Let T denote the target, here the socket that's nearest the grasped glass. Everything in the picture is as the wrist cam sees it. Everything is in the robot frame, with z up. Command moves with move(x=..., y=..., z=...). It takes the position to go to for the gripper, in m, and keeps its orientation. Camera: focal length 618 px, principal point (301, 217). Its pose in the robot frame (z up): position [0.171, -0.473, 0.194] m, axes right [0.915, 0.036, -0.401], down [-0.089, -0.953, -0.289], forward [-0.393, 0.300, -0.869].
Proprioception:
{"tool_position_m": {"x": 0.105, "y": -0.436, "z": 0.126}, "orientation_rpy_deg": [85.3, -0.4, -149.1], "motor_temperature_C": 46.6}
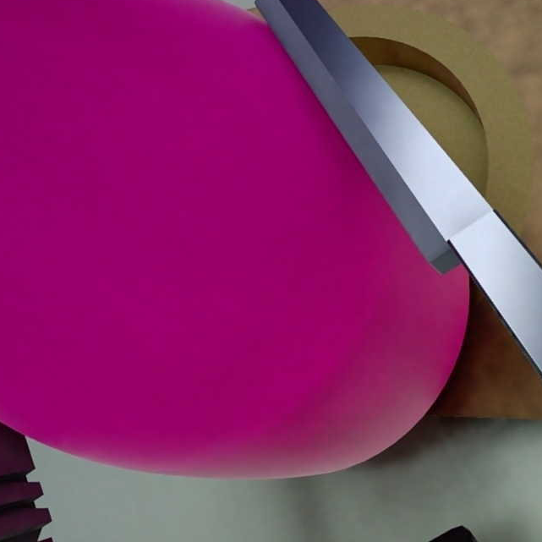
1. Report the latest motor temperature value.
46.6 C

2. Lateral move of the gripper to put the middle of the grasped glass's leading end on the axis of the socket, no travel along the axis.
move(x=0.109, y=-0.404, z=0.126)
